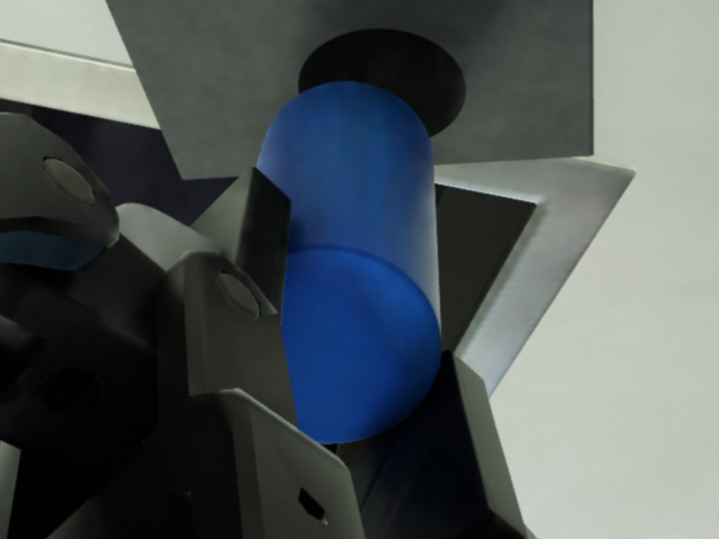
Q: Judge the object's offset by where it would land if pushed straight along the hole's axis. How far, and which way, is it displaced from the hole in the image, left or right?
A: 5.1 mm left

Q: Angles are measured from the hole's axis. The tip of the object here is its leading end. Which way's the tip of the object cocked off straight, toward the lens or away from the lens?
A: Away
